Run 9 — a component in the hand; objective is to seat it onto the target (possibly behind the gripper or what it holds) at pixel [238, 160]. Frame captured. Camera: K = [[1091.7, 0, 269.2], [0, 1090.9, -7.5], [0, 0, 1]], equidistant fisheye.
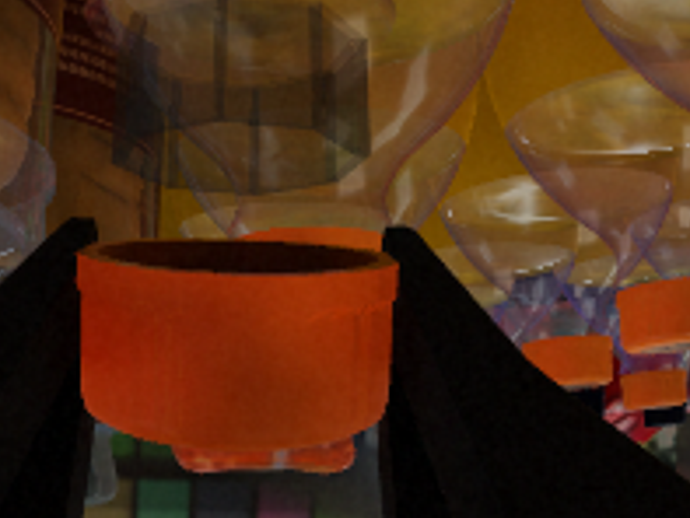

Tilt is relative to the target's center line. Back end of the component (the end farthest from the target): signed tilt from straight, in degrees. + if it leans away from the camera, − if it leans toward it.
19°
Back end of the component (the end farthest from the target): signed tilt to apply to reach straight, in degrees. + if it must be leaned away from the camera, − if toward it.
-19°
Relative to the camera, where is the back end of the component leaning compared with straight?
Away from the camera
